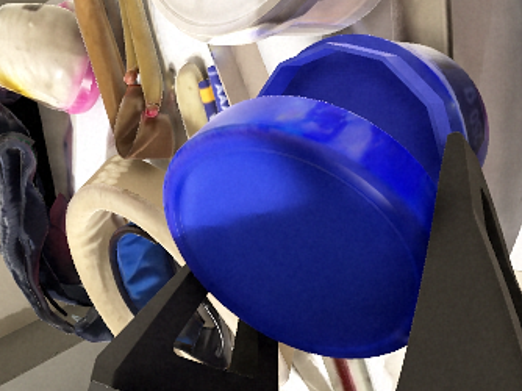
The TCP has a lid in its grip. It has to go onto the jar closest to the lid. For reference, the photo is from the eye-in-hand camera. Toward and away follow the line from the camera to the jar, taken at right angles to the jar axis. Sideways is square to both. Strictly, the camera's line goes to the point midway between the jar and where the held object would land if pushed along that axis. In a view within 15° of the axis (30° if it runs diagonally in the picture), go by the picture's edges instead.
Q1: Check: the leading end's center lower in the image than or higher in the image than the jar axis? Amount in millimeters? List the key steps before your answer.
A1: Leading end at (309, 229), jar at (334, 160)
Gap along the axis ≈ 21.6 mm
Pushed straight on, it lands at (348, 205)
Its miss has a component of 45.7 px down in the image
Scale that way ≈ 3.34 px/mm
Offset = 45.7 / 3.34 = 13.7 mm
Answer: lower, 13.7 mm
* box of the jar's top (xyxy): [247, 43, 447, 266]
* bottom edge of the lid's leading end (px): (389, 321)
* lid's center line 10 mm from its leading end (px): (293, 254)
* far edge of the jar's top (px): (261, 202)
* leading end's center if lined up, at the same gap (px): (292, 178)
